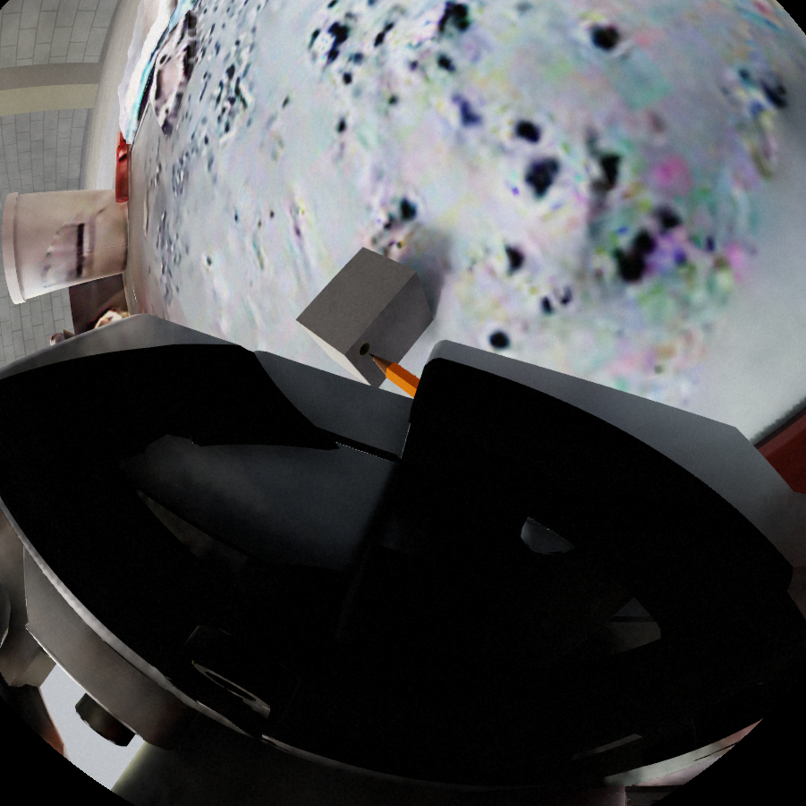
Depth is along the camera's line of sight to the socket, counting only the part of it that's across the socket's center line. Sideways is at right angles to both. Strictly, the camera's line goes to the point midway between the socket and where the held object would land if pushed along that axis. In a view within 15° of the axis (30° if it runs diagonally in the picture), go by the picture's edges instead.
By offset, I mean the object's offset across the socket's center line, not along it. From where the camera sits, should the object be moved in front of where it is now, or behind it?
in front
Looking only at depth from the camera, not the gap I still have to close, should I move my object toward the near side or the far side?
Toward the near side.
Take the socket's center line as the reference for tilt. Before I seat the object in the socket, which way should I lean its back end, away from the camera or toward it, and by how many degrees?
Away from the camera, by 14 degrees.
